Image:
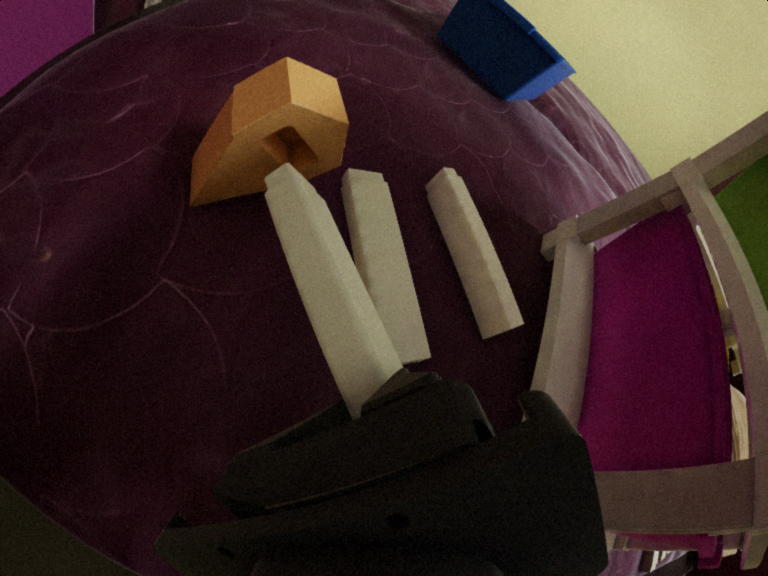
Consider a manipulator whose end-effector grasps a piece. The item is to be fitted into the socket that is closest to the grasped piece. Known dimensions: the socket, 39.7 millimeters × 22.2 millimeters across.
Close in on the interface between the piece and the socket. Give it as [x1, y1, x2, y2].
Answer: [110, 60, 480, 430]
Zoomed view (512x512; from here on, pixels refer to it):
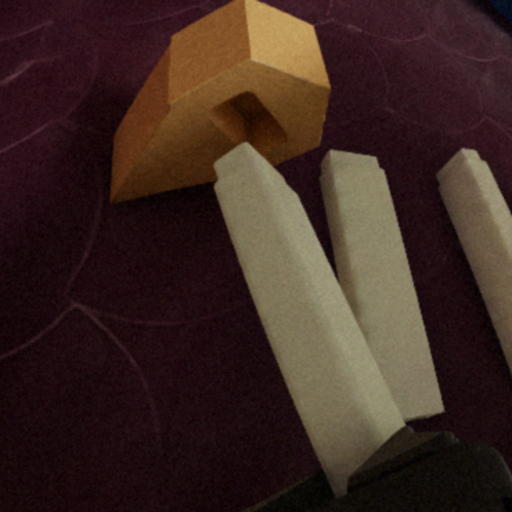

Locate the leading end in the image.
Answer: (250, 172)

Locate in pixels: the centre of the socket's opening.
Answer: (250, 126)

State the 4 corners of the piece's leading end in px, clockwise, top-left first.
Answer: (211, 164), (245, 140), (285, 179), (255, 199)

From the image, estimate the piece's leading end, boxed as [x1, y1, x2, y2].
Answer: [211, 140, 285, 199]

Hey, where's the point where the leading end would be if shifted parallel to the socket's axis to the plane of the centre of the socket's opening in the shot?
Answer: (244, 126)

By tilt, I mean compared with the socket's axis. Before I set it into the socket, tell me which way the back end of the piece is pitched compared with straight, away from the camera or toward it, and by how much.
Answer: Toward the camera by 4°

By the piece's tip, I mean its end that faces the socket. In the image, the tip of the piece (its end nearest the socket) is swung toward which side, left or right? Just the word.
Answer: left

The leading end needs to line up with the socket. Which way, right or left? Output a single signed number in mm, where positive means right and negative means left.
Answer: 2.2

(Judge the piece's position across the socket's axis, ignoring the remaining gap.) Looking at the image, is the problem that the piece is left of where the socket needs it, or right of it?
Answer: It's left of it.

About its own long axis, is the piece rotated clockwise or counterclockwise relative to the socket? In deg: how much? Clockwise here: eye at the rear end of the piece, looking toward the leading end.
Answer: 0°

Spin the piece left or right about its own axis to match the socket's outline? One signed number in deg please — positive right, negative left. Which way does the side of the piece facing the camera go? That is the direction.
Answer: 0
